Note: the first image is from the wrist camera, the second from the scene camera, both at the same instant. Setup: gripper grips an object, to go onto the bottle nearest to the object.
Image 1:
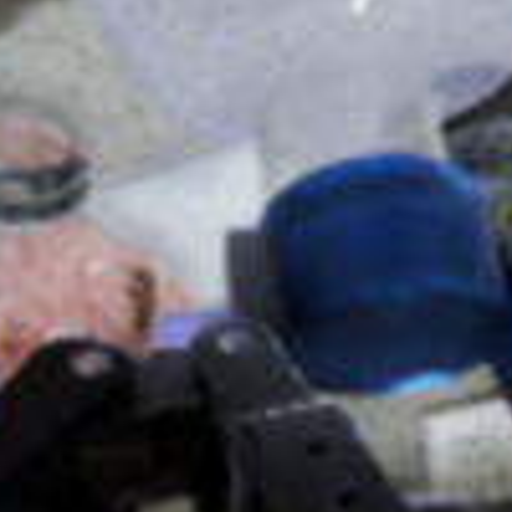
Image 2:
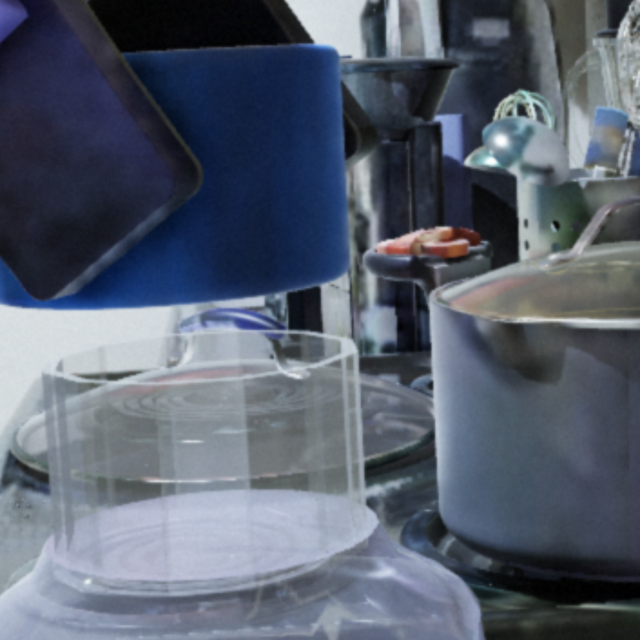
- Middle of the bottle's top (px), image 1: [356, 195]
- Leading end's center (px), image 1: [370, 218]
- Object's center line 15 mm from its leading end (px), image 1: [381, 292]
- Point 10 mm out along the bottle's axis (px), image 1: [361, 241]
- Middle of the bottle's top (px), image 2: [200, 355]
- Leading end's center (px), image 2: [170, 287]
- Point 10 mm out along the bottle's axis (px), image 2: [195, 268]
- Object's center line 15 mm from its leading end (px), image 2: [161, 157]
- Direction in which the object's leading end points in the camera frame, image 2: [0.05, 0.99, 0.11]
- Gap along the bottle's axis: 7.6 mm
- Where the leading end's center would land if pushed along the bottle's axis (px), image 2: [174, 352]
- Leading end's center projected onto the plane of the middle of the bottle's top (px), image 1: [365, 183]

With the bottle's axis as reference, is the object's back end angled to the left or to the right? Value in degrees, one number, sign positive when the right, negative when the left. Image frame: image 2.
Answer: 0

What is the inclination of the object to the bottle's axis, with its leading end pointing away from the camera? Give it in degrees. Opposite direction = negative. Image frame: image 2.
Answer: -1
